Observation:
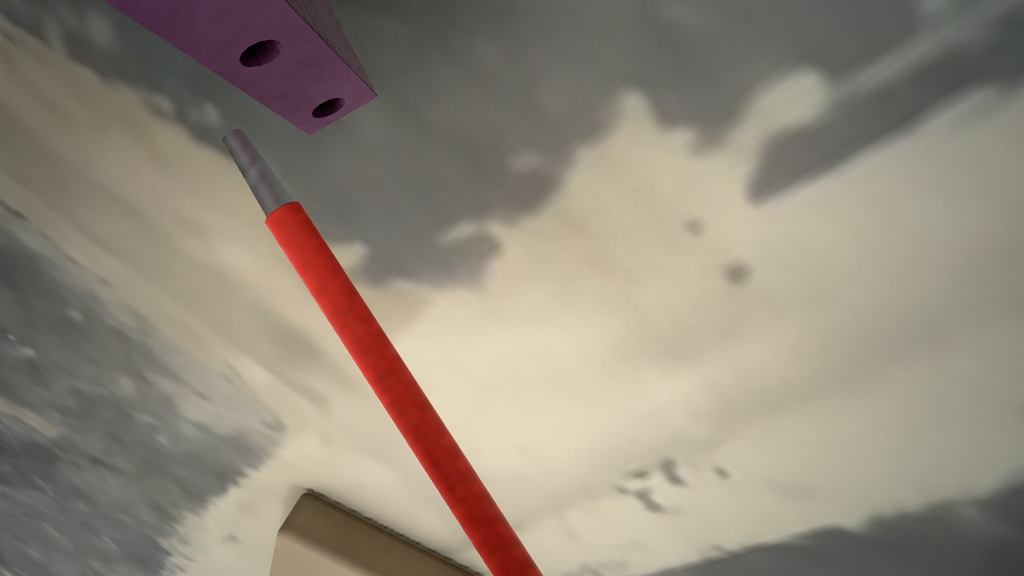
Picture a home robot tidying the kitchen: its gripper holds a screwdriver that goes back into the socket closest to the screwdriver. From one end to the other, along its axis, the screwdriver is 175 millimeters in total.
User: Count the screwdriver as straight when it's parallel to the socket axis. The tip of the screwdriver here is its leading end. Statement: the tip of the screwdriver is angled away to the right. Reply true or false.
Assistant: false
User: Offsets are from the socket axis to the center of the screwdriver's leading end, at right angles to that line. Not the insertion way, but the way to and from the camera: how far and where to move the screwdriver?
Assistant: 4 mm farther from the camera
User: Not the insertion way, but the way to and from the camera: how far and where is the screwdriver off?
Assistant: 4 mm too close to the camera
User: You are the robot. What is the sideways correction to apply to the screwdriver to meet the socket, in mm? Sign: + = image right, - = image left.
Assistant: +10 mm
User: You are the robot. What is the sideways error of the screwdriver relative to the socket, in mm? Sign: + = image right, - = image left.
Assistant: -10 mm
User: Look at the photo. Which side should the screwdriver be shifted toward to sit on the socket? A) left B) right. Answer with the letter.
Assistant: B
